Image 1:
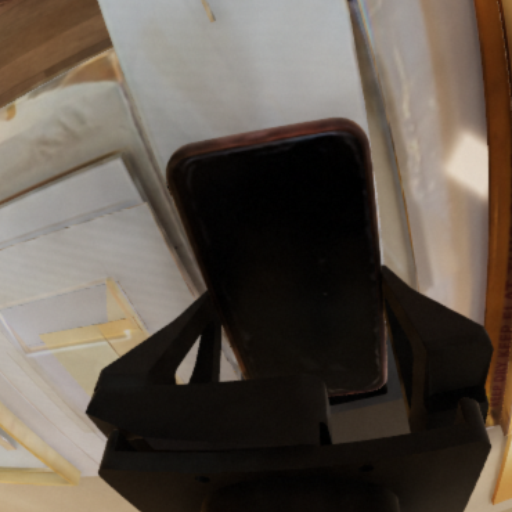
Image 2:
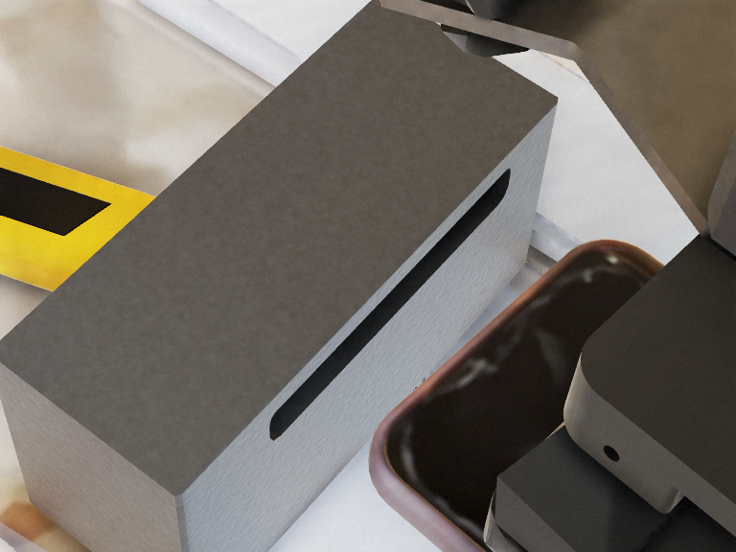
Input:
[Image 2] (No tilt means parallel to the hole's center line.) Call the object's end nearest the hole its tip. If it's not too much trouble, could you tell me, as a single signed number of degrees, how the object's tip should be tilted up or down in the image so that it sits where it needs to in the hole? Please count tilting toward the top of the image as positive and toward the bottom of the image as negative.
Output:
-4.2°
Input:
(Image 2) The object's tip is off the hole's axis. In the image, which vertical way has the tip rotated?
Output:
Up
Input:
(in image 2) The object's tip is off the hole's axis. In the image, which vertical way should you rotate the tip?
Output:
Down
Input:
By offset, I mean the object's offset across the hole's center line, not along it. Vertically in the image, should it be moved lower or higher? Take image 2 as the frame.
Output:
Lower
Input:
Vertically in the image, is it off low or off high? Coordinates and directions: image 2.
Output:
High
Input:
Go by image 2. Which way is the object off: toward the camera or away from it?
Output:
Toward the camera, 8 mm.
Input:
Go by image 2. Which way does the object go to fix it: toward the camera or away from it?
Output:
Away from the camera, 8 mm.
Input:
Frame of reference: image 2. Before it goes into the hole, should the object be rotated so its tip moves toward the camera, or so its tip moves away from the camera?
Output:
It should be rotated so its tip moves toward the camera.
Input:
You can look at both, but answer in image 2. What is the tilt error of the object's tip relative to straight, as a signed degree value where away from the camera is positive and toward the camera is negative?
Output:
+1.9°
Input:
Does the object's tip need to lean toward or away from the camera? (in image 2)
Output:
It needs to lean toward the camera.
